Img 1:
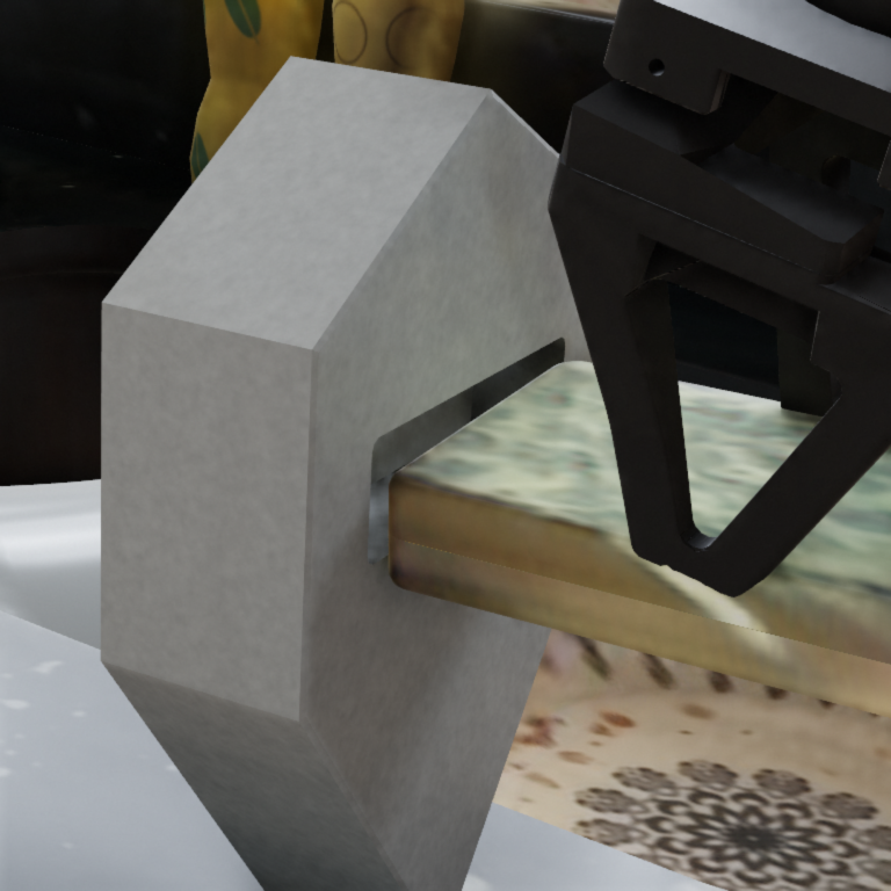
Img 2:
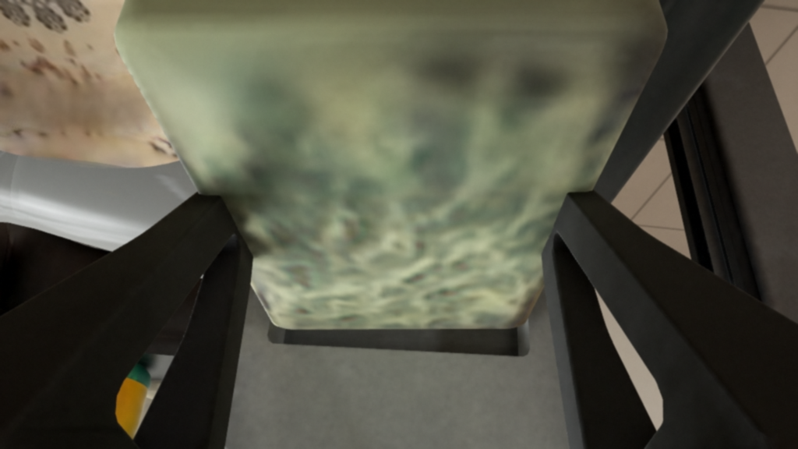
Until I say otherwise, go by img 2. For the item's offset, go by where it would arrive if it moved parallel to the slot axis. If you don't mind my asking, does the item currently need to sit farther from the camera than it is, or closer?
closer
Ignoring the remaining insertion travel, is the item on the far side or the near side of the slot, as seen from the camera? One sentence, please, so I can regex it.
It is on the far side.
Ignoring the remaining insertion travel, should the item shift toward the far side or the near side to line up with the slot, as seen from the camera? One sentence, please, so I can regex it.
It should shift toward the near side.
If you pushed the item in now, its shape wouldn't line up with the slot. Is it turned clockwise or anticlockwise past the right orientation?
It's turned anticlockwise past it.
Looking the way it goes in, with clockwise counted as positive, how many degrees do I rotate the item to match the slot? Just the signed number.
+3
